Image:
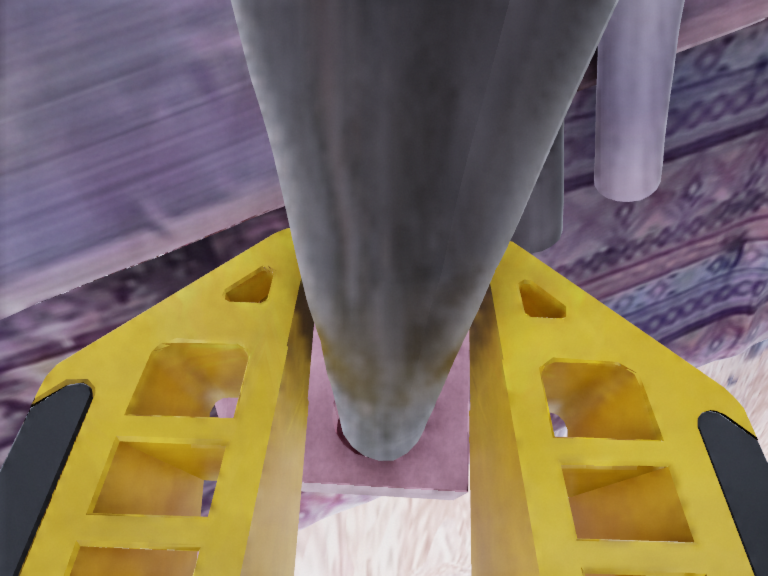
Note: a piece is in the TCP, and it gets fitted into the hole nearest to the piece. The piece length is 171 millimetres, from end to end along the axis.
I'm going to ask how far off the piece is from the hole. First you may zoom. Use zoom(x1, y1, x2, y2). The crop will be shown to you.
zoom(290, 310, 480, 500)
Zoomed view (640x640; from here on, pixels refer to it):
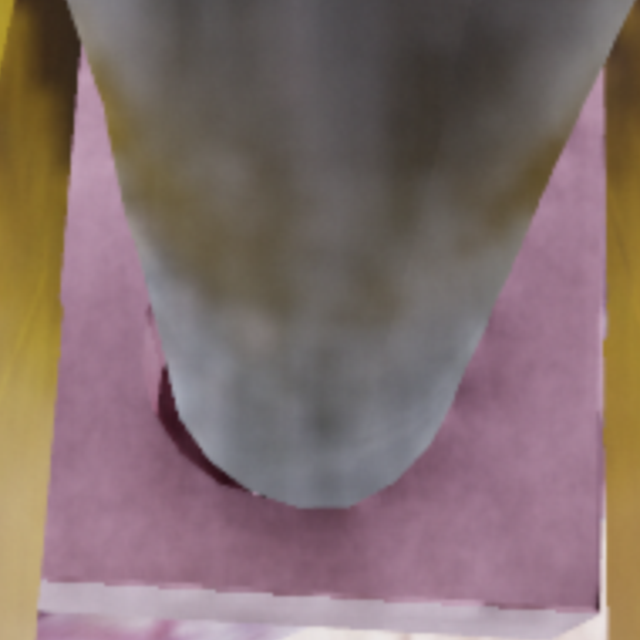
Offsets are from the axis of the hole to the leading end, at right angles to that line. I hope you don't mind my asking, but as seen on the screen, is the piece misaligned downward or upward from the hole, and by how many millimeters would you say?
Downward, 3.2 mm
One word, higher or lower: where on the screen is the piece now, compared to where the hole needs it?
lower
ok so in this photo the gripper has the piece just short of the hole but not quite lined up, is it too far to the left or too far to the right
too far to the right
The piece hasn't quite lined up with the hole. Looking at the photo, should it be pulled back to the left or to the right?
It should be pulled back to the left.
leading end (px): [313, 362]
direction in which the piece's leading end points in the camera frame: [-0.02, 0.35, 0.94]
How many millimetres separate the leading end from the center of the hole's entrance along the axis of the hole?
Hard to tell from nearly end-on: probably 1 to 22 mm. A look from the side would help.
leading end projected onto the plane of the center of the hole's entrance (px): [309, 391]
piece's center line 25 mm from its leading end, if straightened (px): [321, 296]
